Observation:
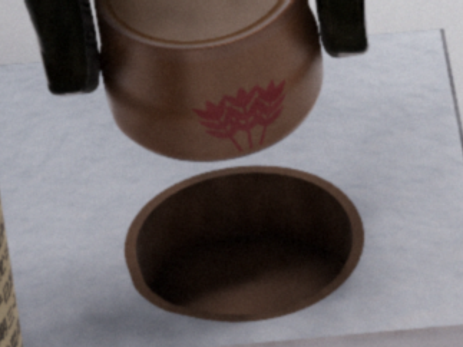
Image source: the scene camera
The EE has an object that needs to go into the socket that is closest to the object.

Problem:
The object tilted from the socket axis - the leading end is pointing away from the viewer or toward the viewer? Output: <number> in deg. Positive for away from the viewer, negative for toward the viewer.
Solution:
4.5
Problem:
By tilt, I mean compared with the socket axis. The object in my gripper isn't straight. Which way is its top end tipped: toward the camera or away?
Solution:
Toward the camera.
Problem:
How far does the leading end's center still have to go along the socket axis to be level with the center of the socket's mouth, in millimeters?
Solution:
27 mm
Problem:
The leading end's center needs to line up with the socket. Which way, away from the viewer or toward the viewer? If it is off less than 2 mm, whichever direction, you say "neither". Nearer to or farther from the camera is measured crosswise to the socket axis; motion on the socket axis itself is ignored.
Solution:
Toward
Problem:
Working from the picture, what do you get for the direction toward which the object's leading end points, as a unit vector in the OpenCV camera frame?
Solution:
[0.06, 0.66, 0.75]
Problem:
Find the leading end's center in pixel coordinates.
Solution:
(216, 90)
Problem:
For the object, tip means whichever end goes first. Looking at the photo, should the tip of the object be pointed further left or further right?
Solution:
It should be pointed further left.
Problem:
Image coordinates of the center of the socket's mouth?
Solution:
(243, 241)
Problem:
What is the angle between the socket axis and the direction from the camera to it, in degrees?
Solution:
49.7
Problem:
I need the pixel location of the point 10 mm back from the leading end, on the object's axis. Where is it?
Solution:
(207, 41)
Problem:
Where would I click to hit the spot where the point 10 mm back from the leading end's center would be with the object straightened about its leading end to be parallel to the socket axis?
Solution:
(211, 37)
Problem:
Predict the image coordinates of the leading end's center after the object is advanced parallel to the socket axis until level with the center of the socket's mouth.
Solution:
(227, 222)
